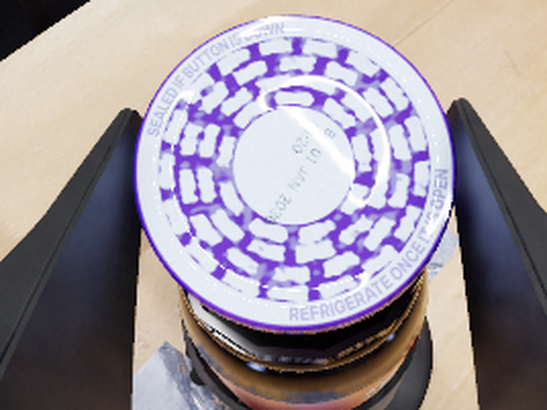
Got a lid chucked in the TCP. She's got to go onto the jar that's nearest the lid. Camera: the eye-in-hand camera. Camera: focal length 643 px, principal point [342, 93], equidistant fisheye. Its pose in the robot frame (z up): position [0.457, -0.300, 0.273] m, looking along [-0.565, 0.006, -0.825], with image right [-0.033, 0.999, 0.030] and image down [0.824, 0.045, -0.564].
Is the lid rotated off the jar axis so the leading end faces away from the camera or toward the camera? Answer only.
Away
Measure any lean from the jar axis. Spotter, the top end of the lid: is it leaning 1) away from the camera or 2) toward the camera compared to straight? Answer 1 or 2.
2
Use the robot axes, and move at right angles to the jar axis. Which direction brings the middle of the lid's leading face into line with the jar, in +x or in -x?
+x
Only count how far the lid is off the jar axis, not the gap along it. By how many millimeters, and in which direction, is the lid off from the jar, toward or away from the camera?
5.5 mm away from the camera
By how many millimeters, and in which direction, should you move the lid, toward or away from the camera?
5.5 mm toward the camera
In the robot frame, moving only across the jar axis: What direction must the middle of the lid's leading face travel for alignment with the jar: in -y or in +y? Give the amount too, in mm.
+y, 0.6 mm
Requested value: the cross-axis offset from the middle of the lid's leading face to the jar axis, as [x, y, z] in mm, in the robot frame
[5.4, 0.6, 0.0]
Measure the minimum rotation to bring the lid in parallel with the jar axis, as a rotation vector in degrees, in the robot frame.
[1, -15, 0]
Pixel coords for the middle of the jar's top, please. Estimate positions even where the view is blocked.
[298, 232]
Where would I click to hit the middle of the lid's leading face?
[294, 172]
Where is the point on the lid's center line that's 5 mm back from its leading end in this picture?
[293, 166]
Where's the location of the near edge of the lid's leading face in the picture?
[309, 333]
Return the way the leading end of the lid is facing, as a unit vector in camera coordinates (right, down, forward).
[-0.04, 0.32, 0.95]
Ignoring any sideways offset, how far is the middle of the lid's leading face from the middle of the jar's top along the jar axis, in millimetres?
20.2 mm
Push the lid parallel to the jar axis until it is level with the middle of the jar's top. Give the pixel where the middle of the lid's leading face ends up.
[297, 211]
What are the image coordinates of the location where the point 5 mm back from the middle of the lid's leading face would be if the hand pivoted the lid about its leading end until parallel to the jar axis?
[293, 160]
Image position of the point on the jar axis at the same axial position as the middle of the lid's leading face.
[295, 195]
